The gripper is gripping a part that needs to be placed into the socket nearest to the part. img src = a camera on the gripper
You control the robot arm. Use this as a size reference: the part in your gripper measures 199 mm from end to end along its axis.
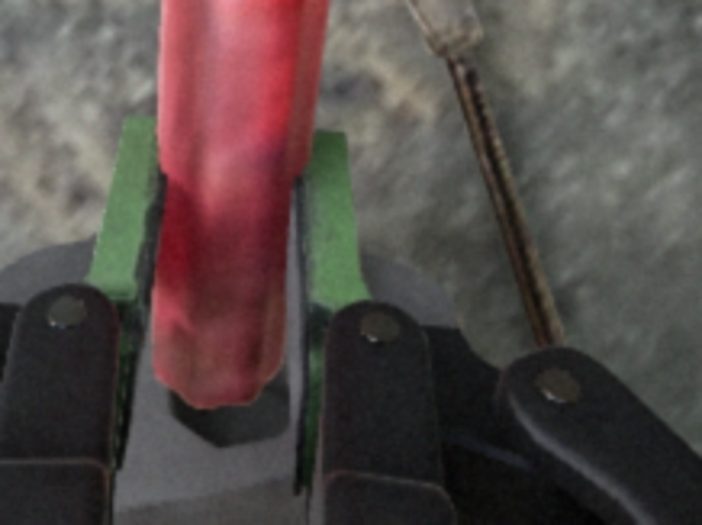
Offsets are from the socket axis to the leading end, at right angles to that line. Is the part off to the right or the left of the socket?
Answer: It's off to the left.

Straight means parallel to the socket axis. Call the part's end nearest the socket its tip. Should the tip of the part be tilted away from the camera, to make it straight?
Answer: Yes

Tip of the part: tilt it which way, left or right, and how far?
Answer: 8° to the right

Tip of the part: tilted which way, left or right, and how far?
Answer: 8° to the left

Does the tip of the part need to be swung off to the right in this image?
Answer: Yes.

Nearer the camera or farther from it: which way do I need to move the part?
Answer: Farther from it.

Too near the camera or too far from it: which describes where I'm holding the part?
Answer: Too near the camera.
